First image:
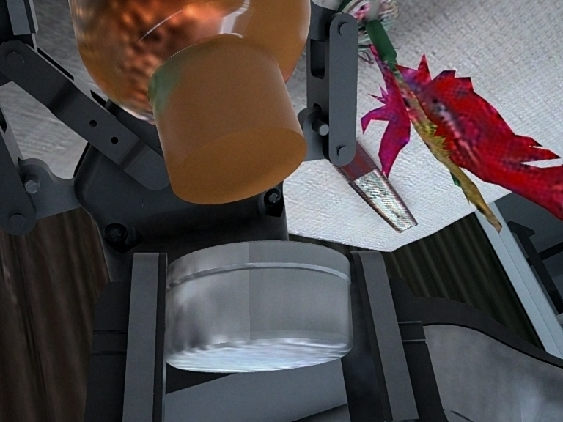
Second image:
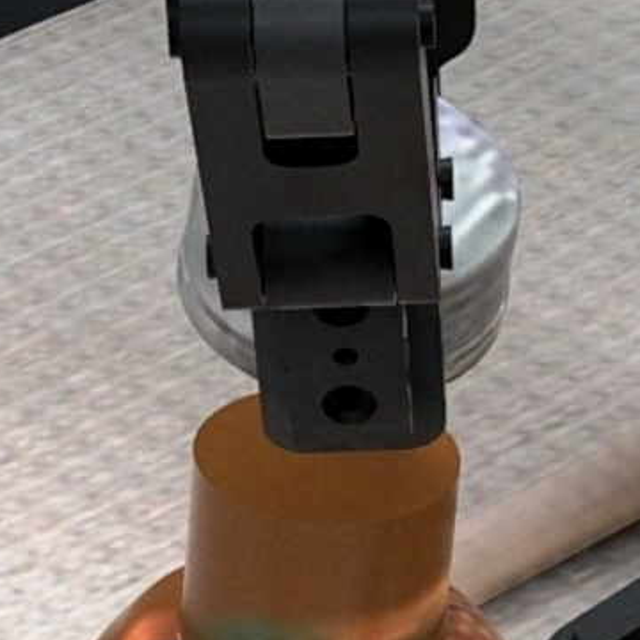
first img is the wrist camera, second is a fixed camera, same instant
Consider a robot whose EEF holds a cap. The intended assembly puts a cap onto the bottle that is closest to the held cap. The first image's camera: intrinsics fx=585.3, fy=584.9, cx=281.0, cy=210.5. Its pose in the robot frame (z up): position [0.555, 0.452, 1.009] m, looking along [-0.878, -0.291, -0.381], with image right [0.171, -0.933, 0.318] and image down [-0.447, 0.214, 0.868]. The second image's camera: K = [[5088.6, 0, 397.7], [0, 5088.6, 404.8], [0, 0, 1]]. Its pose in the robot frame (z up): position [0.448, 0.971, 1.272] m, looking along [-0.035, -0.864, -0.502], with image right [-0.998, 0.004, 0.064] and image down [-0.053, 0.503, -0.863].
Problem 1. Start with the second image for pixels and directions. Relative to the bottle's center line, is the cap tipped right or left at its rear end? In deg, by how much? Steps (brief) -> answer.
Leading end at [341, 288]
10 mm back along its center line: [350, 229]
If it were straight, that would be at [345, 216]
The difference has a component of 5.3 px right
At about 8.2 px/mm, that's 5.3 / 8.2 = 0.6 mm
Its rear end leans asin(0.6 / 10) = 3° that way, so its leading end points left
Final answer: 3° right

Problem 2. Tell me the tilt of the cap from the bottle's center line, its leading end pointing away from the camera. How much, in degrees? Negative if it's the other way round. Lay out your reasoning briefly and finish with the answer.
If it were straight, the cap would be seen about 61° from end-on
It's seen about 47° from end-on
Its rear end leans 61 - 47 = 14° towards the camera, so its leading end points away from the camera
Final answer: +14

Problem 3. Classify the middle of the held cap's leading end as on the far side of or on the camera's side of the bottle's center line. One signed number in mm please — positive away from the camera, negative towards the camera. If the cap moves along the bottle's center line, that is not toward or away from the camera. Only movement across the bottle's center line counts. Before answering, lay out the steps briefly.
The second image: leading end at [341, 288], bottle at [326, 453]
The first image: leading end at [257, 271], bottle at [240, 168]
Let g be the gap along the axis, d the offset away from the second image's camera, and s the offset to the right in the second image
s ≈ 0.4 mm
In the second image it looks 20.4 mm out along the axis: 0.86 g + 0.51 d = 20.4
In the first image it looks -4.0 mm across the axis (right is positive): 0.96 d - 0.3 s = -4.0
Solving: g = 26.1 mm, d = -4.0 mm
Final answer: -4.0
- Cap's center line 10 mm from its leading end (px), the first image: [259, 316]
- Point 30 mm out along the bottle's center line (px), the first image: [280, 282]
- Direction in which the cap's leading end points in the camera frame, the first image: [-0.07, -0.92, 0.39]
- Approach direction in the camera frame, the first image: [-0.32, -0.87, 0.38]
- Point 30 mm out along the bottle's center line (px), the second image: [340, 245]
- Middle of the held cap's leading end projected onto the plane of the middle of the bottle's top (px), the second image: [329, 470]
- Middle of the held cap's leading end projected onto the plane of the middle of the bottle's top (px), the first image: [224, 172]
